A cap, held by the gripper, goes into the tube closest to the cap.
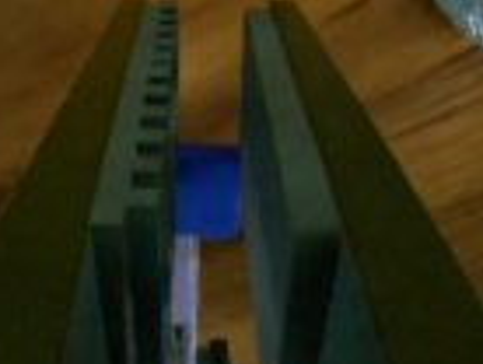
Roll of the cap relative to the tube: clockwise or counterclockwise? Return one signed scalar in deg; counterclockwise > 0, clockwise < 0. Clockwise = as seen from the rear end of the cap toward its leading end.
-3

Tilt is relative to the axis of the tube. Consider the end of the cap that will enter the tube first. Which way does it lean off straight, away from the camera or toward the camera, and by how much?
Toward the camera, 17°

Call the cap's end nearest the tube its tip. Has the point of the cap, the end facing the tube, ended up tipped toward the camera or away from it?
Toward the camera

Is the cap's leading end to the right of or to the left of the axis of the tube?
Right

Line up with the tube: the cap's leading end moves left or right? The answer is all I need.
Left

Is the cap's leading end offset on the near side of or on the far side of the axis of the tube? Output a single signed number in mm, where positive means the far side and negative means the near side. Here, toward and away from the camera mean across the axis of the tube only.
-4.4

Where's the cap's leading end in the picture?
[204, 229]

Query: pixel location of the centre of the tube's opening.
[163, 246]

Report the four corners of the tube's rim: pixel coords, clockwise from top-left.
[134, 236], [194, 237], [194, 256], [133, 256]

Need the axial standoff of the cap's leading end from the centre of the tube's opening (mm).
10.4

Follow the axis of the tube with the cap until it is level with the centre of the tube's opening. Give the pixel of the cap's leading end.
[203, 269]

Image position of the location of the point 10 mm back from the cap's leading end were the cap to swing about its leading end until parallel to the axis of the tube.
[205, 183]
